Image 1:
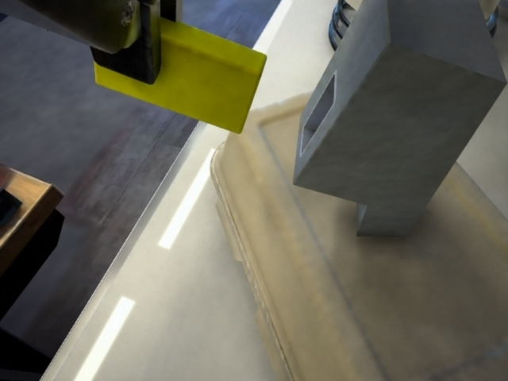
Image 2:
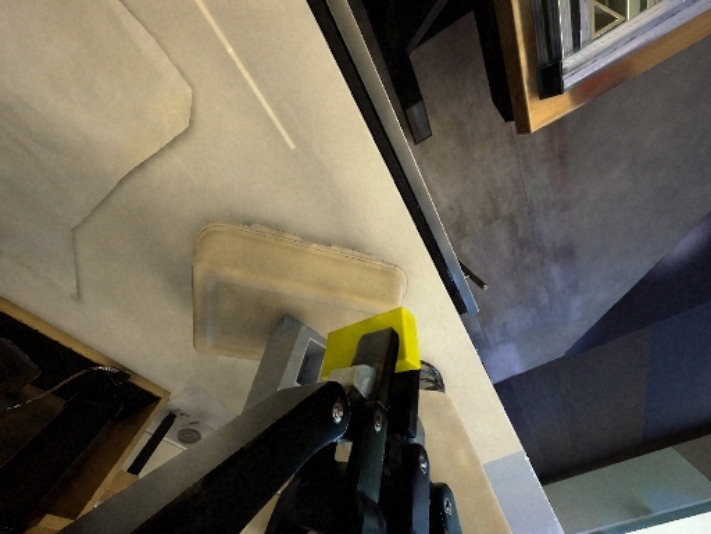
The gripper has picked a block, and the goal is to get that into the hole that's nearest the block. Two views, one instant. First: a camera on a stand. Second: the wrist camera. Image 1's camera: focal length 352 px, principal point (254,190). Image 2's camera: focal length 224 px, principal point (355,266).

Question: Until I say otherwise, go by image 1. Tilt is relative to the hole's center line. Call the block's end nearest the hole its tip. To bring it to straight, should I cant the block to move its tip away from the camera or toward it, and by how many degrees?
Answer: Tip away from the camera, 3°
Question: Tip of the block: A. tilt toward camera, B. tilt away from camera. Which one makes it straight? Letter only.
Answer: B
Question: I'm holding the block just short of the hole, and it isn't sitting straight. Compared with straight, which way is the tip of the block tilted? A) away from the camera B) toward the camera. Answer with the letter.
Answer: B
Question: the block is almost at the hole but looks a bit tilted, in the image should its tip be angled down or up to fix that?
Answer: its tip should be angled up.
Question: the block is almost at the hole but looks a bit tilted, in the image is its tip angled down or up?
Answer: its tip is angled down.
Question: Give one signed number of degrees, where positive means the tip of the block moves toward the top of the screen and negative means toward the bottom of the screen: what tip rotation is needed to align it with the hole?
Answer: 3
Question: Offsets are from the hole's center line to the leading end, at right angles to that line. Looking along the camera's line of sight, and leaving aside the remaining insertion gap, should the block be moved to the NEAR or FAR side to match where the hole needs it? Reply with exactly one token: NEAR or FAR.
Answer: FAR
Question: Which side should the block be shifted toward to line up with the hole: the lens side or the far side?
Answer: the far side
